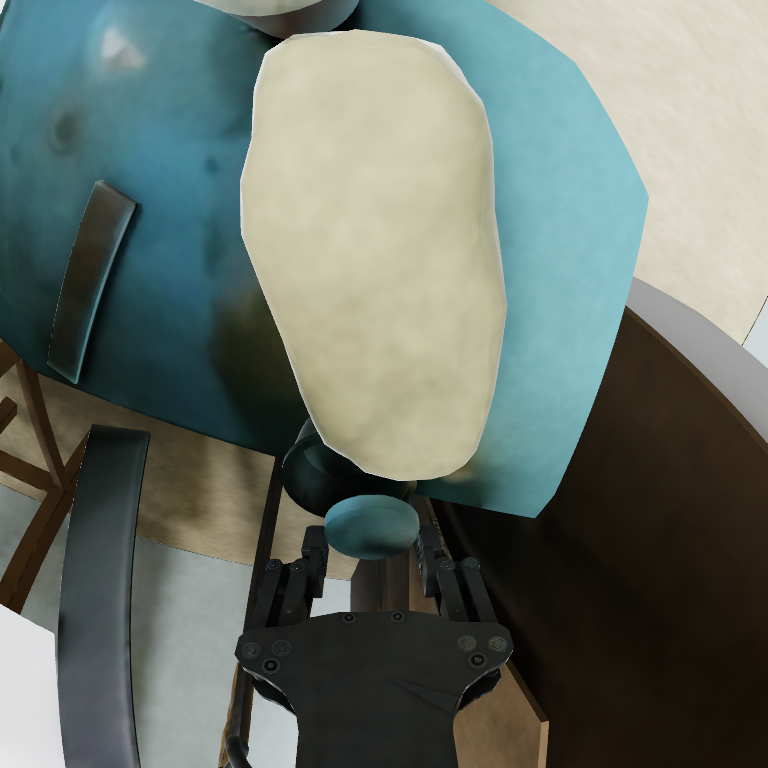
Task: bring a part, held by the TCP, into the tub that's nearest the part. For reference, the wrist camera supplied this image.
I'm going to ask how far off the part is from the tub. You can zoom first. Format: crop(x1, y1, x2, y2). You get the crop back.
crop(220, 350, 500, 630)
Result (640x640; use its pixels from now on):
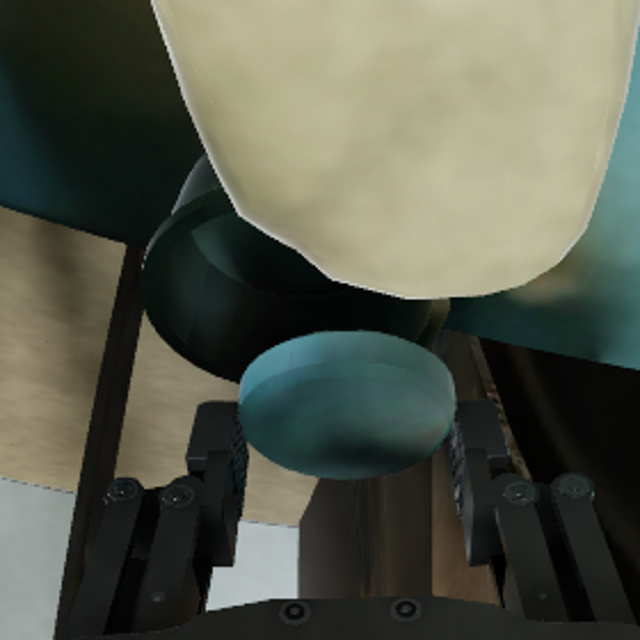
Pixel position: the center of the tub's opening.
(294, 304)
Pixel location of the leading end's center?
(347, 387)
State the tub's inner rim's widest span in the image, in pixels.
276 px
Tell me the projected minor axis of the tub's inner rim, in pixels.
179 px
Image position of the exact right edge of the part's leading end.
(450, 387)
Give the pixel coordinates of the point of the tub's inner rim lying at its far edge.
(296, 384)
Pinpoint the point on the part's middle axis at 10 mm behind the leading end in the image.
(347, 428)
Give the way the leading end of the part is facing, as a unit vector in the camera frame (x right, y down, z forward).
[-0.03, -0.58, 0.81]
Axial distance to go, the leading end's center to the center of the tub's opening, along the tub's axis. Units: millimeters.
27 mm
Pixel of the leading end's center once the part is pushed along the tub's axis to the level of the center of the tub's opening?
(345, 292)
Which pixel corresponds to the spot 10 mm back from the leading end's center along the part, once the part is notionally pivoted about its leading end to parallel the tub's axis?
(347, 428)
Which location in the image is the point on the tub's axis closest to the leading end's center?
(291, 399)
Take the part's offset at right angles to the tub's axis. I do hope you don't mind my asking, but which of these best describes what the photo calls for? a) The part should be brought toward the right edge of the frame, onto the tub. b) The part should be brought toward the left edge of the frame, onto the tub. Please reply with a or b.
b
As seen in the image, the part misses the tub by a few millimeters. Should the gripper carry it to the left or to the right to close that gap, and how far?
To the left, 12 mm
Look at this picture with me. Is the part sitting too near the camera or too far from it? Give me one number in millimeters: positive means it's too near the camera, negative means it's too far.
+5 mm
